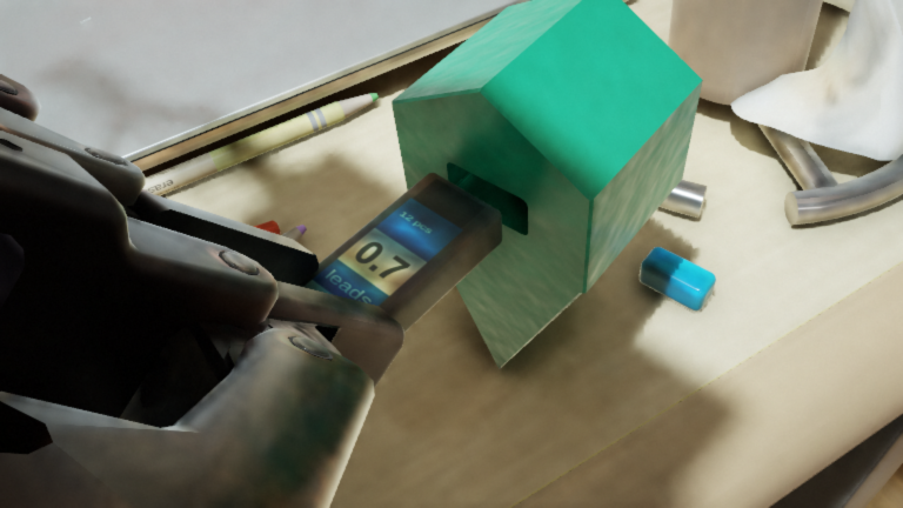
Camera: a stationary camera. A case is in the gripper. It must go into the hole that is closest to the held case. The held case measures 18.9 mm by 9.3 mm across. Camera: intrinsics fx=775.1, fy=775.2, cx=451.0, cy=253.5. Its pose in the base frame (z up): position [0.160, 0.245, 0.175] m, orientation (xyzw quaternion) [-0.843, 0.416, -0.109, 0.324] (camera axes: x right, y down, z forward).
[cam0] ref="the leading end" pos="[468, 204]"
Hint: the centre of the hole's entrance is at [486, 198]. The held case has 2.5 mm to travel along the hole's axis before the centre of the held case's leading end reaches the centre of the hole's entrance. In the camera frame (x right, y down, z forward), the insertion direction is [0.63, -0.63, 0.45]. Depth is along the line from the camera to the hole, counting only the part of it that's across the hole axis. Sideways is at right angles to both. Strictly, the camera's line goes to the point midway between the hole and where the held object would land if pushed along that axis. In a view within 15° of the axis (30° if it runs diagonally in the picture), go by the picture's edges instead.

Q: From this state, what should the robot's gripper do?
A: Tilt the case's back end 2.6 degrees down in the image, pivoting on its leading end. Shift the case 2 mm down in the image and 2 mm towards the camera. Then guide it straight in.
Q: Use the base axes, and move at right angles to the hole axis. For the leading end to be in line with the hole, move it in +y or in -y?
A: -y
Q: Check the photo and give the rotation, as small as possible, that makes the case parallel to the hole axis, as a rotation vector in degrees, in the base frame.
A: [0, -1, 3]
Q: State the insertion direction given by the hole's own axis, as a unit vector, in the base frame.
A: [1.00, 0.00, 0.00]
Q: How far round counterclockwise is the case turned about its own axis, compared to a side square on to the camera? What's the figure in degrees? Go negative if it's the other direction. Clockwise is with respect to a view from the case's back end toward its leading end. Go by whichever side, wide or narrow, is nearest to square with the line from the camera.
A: 33.7
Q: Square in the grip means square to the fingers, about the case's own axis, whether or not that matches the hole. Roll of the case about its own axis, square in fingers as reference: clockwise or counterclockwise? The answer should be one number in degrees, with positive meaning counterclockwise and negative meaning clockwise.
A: 0.0
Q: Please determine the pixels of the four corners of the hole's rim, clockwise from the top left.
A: [445, 160], [527, 201], [528, 237], [450, 195]
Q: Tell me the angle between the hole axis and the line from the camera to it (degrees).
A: 58.4 degrees
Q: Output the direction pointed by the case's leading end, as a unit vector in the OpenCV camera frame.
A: [0.67, -0.60, 0.44]
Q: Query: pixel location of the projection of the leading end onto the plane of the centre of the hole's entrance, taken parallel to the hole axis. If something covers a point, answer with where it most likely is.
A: [476, 197]
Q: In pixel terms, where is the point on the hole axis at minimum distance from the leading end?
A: [479, 206]
